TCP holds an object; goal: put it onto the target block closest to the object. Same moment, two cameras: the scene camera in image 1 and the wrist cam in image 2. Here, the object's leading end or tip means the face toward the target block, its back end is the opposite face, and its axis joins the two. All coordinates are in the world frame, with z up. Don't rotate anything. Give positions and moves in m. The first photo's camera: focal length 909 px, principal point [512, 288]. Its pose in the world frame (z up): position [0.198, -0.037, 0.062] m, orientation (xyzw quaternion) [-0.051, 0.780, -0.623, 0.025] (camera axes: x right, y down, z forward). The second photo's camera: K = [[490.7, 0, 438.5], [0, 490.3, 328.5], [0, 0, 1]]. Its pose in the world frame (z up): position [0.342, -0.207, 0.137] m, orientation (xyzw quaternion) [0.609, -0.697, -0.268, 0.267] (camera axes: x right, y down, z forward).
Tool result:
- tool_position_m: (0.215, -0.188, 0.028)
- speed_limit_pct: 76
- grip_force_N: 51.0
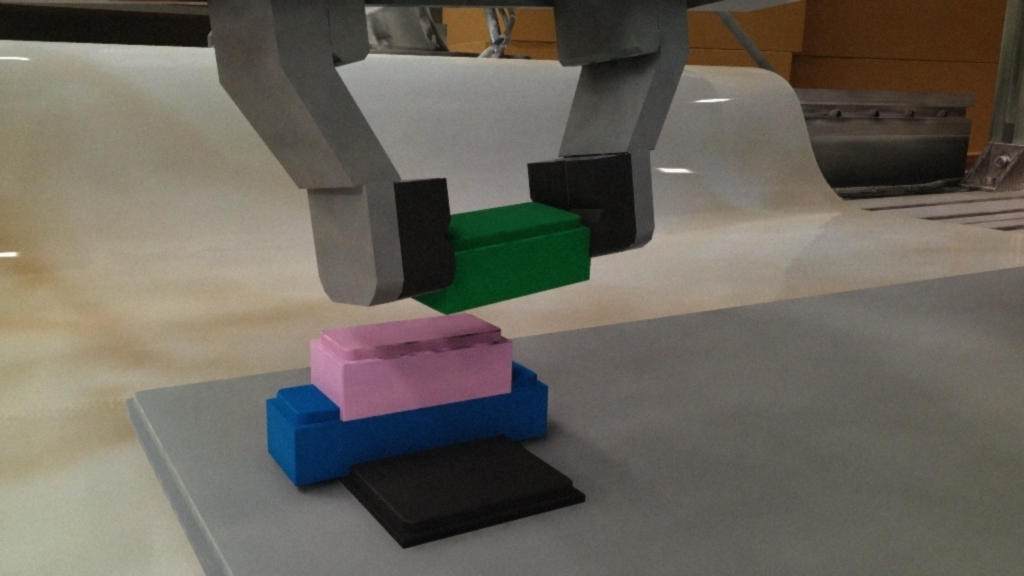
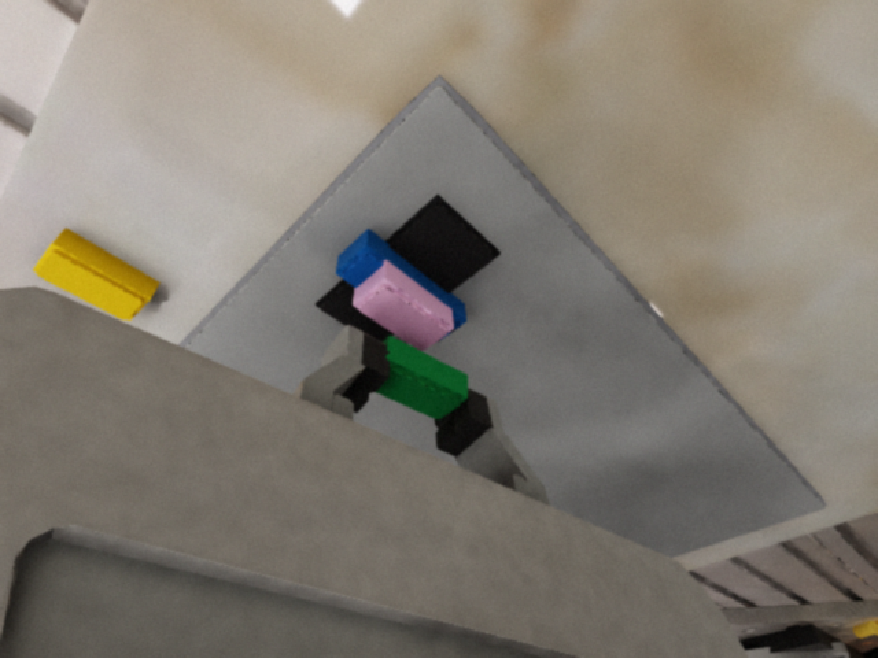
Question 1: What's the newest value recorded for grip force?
51.0 N

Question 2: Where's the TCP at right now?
(0.215, -0.188, 0.028)

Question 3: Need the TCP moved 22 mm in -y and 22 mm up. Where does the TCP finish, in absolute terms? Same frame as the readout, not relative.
(0.215, -0.210, 0.050)
